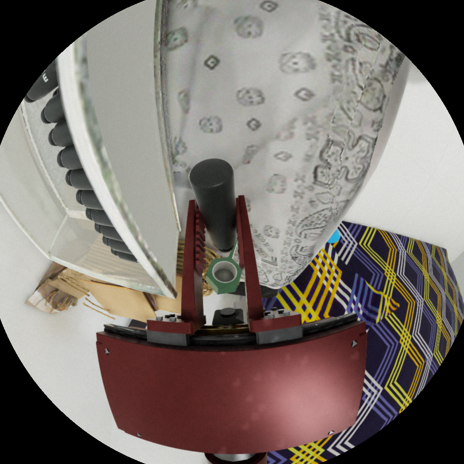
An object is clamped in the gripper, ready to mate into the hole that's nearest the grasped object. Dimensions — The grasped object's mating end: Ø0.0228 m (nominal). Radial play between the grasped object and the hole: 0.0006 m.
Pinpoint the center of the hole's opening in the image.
(224, 271)
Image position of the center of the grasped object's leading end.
(225, 244)
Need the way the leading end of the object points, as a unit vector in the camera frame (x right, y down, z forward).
[0.06, 0.49, 0.87]
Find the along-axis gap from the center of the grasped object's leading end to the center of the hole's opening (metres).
0.0349 m
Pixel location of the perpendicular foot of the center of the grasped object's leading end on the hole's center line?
(227, 253)
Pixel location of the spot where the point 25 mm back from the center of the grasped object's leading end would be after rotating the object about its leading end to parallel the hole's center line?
(227, 226)
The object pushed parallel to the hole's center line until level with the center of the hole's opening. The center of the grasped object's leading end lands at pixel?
(222, 263)
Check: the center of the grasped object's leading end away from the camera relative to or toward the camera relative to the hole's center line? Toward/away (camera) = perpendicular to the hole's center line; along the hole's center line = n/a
away
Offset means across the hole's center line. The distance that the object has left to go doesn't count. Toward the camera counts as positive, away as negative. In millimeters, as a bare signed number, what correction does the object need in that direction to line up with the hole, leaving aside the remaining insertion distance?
9.7
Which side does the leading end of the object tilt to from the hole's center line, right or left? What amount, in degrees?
right, 8 degrees
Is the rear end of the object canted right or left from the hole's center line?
left
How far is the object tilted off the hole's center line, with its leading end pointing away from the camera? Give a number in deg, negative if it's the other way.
12
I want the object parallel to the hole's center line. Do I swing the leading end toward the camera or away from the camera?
toward
